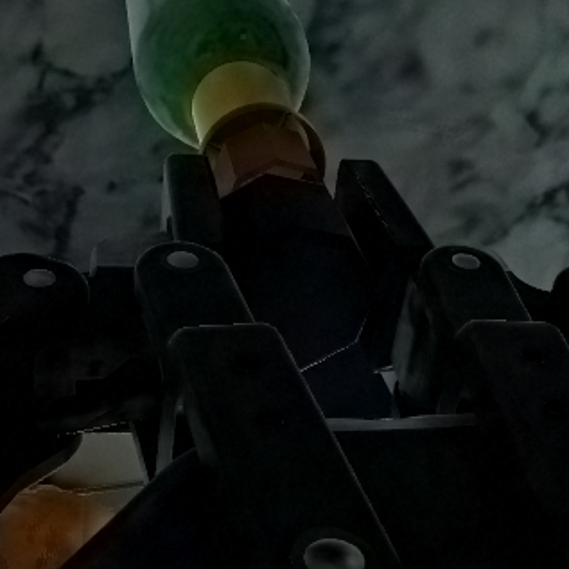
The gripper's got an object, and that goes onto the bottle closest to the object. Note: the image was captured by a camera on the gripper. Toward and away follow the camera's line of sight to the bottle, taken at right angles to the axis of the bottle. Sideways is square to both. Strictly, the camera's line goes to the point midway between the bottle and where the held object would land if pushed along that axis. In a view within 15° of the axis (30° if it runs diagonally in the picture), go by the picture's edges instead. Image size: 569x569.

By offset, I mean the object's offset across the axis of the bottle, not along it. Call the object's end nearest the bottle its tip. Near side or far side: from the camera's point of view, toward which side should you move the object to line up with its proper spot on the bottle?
Far side

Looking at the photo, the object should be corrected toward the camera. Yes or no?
No

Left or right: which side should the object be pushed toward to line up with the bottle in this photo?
right

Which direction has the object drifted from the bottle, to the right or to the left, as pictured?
It has drifted to the left.

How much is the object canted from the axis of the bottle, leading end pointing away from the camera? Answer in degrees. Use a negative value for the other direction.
1

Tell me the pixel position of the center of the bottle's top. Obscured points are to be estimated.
(278, 210)

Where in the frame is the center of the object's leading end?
(272, 239)

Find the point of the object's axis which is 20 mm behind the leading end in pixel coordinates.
(293, 301)

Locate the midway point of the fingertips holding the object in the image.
(264, 205)

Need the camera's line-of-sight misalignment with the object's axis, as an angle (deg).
30°

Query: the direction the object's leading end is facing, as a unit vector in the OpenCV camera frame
[-0.04, -0.34, 0.94]

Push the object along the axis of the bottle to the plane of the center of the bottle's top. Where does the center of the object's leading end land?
(255, 190)
